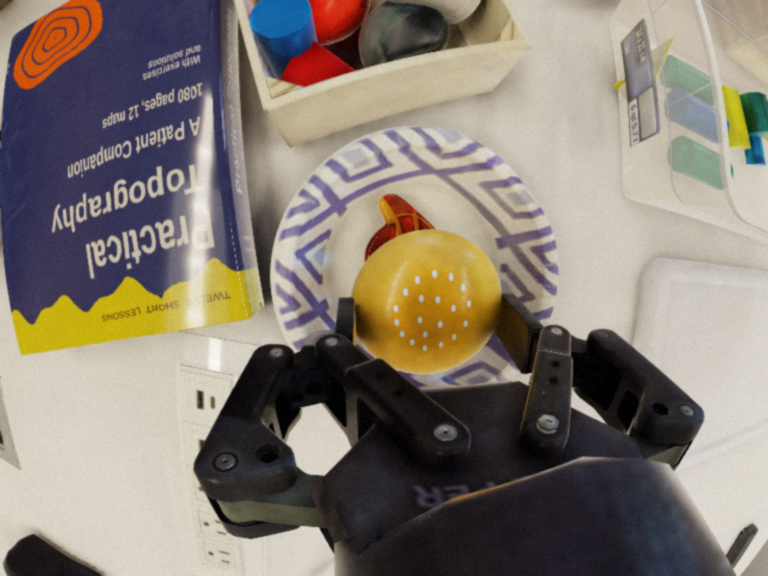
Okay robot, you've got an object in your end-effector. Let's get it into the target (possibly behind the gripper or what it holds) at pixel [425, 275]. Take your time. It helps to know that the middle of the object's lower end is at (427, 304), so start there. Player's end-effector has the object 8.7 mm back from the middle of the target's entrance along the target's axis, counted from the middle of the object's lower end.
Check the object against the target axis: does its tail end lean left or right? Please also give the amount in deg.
0 degrees

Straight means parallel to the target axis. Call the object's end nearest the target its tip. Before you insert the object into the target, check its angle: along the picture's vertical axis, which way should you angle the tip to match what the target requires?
Down

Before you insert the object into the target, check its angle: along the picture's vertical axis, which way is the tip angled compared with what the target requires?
Up

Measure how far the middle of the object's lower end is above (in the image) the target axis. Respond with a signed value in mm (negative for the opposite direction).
-13.3

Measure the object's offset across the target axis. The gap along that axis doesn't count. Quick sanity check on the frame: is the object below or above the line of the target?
Below
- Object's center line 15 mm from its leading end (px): (433, 317)
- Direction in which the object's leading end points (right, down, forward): [-0.07, -0.33, 0.94]
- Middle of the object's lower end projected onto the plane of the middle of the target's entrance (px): (424, 302)
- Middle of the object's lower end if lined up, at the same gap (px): (429, 276)
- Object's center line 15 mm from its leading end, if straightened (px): (433, 310)
